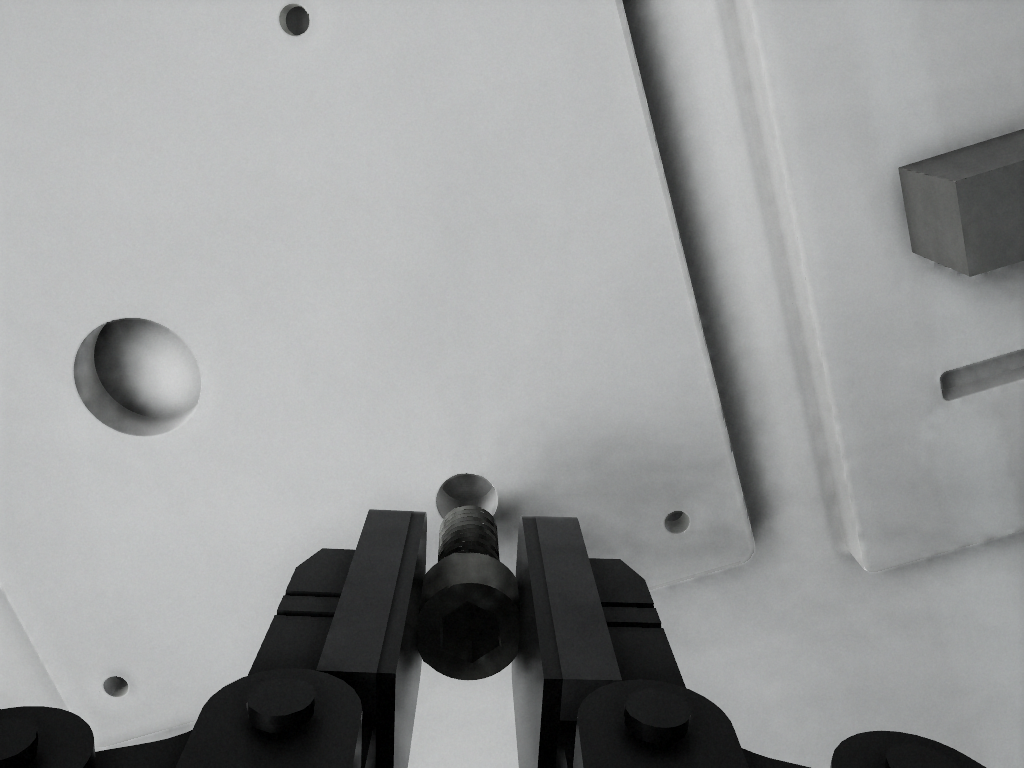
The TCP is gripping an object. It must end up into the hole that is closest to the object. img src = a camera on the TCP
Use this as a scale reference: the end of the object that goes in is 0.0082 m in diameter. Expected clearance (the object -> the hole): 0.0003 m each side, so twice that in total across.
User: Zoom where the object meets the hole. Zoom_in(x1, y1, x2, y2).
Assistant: zoom_in(350, 450, 570, 670)
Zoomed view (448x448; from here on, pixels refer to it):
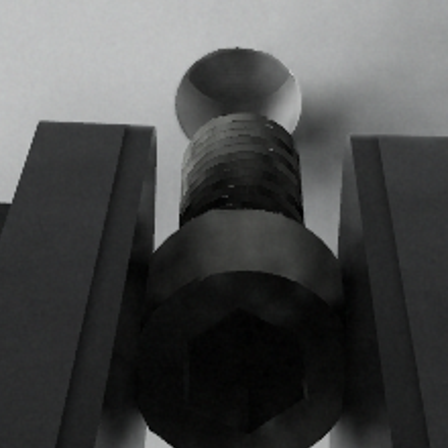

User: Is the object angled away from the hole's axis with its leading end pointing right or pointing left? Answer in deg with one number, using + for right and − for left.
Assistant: 0

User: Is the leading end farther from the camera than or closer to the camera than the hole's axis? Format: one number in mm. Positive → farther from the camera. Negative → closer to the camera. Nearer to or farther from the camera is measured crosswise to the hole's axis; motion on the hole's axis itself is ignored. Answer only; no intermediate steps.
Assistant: 2

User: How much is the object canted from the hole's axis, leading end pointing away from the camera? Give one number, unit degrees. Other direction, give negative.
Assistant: 3

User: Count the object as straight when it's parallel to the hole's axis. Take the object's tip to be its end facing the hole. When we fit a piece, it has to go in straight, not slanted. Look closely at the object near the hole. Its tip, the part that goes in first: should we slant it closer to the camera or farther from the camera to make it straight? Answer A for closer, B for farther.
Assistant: A
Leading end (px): (241,162)
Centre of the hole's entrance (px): (238,105)
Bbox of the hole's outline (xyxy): [176, 48, 299, 160]
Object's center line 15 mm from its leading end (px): (242,262)
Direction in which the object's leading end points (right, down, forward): [-0.05, -0.27, 0.96]
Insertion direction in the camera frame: [-0.05, -0.32, 0.95]
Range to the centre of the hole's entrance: 14.2 cm
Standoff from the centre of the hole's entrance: 6 mm
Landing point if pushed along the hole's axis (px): (241,125)
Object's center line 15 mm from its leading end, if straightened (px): (242,273)
